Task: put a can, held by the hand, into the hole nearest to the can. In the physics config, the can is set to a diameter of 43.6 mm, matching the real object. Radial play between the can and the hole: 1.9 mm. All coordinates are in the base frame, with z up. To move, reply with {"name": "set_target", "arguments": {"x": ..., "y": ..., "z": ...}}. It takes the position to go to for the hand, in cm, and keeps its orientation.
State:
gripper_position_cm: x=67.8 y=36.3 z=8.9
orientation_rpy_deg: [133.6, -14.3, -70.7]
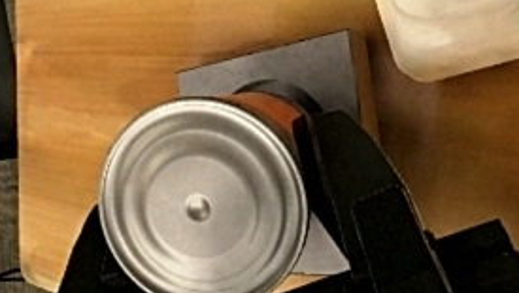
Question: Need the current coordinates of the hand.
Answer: x=67.8 y=36.3 z=8.9
